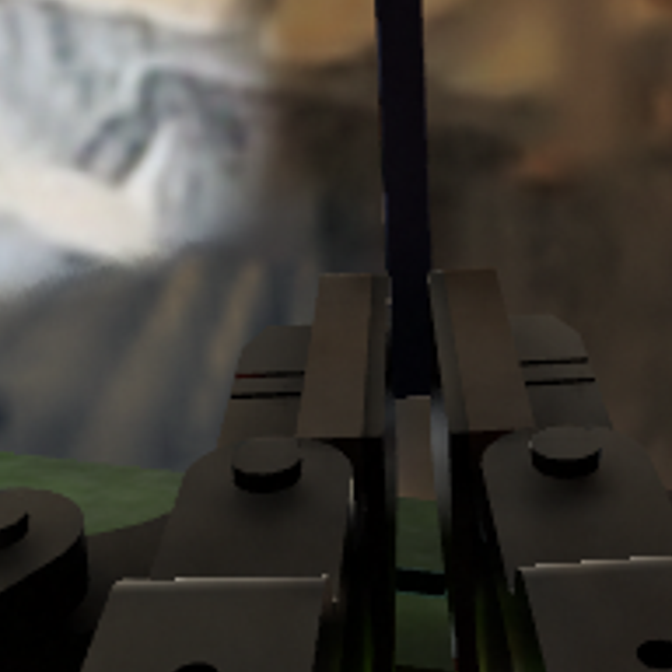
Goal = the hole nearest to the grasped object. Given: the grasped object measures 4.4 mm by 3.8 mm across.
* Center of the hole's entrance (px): (420, 582)
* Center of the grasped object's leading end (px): (413, 392)
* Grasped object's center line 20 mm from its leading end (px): (405, 190)
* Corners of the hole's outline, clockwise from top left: (396, 568), (447, 574), (443, 596), (391, 590)
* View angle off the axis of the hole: 62°
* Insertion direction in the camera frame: [-0.07, 0.99, 0.12]
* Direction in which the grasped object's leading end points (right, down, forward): [0.04, 1.00, 0.07]
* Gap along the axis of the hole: 19.6 mm
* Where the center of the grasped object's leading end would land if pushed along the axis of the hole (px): (399, 582)
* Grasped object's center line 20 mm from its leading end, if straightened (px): (428, 193)

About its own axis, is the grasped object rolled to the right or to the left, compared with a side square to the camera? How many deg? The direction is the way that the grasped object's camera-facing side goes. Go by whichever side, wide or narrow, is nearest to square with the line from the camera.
Unclear from this view: probably between 10° left and 26° right. I'd look again from closer, or from another side.

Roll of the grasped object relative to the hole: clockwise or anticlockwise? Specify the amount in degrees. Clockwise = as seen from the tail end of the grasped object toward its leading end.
Unclear from this view: somewhere between 10° clockwise and 27° anticlockwise. I'd look again from closer, or from another side.

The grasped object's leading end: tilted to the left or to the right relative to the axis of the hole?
Right

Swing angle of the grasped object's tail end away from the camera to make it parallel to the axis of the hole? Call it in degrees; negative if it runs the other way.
-3

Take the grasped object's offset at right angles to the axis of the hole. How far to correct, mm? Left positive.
-2.1 mm

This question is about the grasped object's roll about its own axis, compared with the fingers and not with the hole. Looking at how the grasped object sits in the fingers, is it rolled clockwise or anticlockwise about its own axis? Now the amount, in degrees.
Hard to tell from this view: probably between 12° clockwise and 25° anticlockwise. A closer look or another angle would help.
